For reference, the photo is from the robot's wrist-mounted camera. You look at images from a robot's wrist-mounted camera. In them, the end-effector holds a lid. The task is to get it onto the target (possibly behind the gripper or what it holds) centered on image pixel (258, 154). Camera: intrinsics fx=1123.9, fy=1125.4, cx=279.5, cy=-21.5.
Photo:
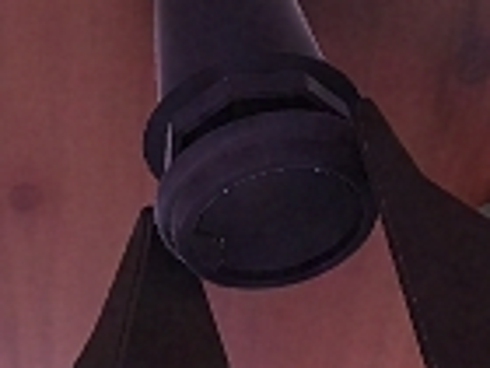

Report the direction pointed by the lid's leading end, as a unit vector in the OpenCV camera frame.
[-0.20, -0.63, 0.75]
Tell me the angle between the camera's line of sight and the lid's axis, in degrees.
52
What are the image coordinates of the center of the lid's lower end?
[270, 191]
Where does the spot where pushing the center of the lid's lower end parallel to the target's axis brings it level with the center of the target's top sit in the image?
[263, 163]
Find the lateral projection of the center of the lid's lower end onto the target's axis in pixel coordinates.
[265, 183]
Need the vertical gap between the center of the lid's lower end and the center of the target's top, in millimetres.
5.7
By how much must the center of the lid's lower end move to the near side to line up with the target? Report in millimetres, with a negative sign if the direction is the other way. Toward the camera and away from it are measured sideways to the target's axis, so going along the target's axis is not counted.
2.2
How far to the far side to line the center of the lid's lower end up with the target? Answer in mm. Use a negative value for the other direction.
-2.2
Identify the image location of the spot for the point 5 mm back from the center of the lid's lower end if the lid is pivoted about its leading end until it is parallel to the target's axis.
[276, 217]
